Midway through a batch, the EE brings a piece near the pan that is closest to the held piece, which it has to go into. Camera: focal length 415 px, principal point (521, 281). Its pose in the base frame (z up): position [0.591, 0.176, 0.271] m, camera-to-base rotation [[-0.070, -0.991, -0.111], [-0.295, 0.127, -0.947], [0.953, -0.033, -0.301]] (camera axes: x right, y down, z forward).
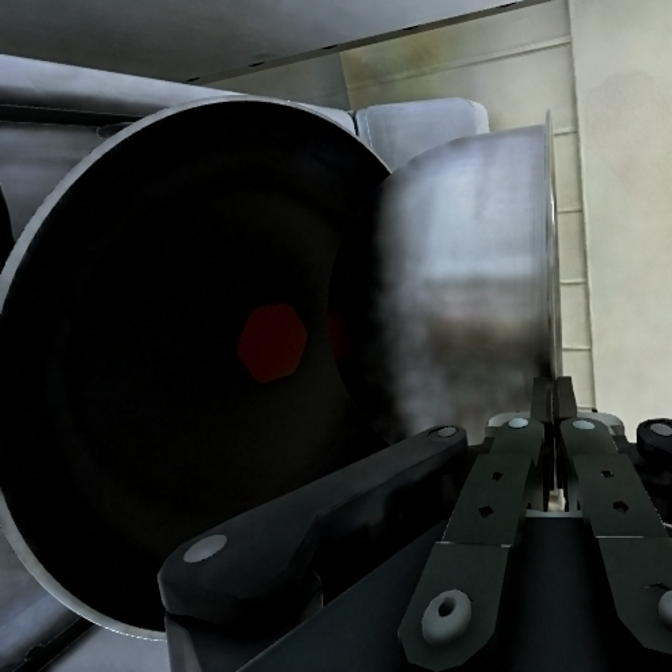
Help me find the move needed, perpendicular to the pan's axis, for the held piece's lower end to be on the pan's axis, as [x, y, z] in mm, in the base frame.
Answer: [-15.0, 25.7, 0.0]
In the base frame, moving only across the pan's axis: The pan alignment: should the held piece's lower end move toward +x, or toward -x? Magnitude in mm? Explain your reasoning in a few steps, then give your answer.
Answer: Move toward the bottom of the picture ≈ 20.4 mm, along [-0.97, 0.23, 0.00]
Move away from the viewer ≈ -21.7 mm, along [-0.23, -0.97, 0.00]
x: 20.4 × -0.97 + -21.7 × -0.23 = -14.8 mm
So: -x, 14.8 mm
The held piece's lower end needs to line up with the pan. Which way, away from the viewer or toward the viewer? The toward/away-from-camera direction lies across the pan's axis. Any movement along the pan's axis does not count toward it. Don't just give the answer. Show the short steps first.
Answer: Leading end at (374, 308), pan at (330, 342)
Gap along the axis ≈ 12.9 mm
Pushed straight in, it lands at (357, 308)
Its miss has a component of 25.2 px away from the viewer
Scale that way ≈ 1.16 px/mm
Offset = 25.2 / 1.16 = 21.7 mm
So: Toward
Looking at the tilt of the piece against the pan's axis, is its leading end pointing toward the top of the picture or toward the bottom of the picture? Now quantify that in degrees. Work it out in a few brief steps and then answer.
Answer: Leading end at (374, 308)
50 mm back along its center line: (452, 306)
If it were straight, that would be at (446, 307)
The difference has a component of 1.6 px toward the top of the picture
At about 1.66 px/mm, that's 1.6 / 1.66 = 1.0 mm
Its back end leans asin(1.0 / 50) = 1° that way, so its leading end points toward the bottom of the picture
So: Down, 1°
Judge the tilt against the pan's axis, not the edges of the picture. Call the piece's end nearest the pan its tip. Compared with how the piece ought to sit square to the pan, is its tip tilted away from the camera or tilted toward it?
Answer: Toward it
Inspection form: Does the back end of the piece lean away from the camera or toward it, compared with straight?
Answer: The back end leans 12° away from the camera.
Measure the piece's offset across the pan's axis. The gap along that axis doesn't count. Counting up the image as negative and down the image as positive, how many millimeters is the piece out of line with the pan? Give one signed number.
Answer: -20.4 mm
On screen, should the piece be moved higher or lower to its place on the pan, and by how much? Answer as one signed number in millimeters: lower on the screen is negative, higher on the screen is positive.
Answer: -20.4 mm
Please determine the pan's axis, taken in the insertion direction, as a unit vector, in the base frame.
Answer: [0.00, 0.00, -1.00]
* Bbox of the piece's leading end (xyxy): [325, 221, 407, 398]
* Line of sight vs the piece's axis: 65°
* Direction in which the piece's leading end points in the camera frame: [-0.99, 0.03, 0.10]
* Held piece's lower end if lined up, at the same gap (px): (349, 343)
